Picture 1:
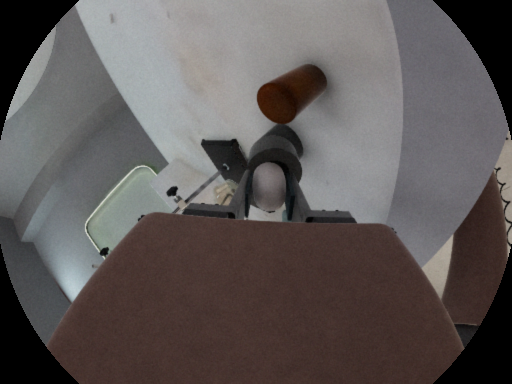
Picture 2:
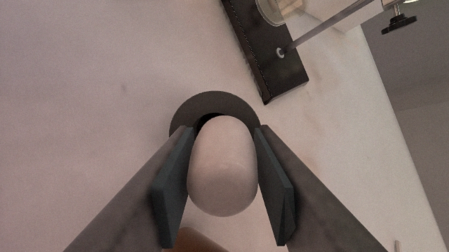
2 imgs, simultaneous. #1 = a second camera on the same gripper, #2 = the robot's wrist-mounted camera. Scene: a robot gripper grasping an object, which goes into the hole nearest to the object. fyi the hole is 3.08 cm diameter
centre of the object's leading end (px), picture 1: x=268, y=176
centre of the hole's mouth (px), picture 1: x=274, y=174
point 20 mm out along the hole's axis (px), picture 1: x=275, y=186
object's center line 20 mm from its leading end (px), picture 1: x=269, y=186
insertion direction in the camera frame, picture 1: [0.04, -0.61, 0.79]
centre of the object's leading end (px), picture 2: x=224, y=140
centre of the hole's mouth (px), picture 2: x=215, y=138
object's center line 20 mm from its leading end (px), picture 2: x=223, y=157
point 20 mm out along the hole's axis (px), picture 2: x=212, y=148
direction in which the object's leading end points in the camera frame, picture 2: [0.02, -0.30, 0.95]
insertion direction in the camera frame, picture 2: [0.02, -0.17, 0.99]
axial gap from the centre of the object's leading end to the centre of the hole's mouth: 0.43 cm
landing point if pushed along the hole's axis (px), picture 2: x=224, y=138
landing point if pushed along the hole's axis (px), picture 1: x=268, y=174
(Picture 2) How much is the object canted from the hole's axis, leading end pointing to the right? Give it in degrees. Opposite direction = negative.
-0.1
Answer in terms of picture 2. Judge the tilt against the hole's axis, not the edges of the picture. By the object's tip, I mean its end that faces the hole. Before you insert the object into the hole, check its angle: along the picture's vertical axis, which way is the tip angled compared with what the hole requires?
Up
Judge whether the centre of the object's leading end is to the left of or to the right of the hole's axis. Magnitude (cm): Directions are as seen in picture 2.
0.56 cm right
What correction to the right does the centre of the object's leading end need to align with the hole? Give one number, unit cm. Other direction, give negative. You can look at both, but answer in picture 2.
-0.56
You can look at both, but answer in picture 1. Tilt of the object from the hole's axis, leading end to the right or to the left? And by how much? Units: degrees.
0.9° left
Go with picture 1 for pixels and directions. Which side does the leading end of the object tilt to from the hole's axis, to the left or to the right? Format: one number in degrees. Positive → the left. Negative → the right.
0.9
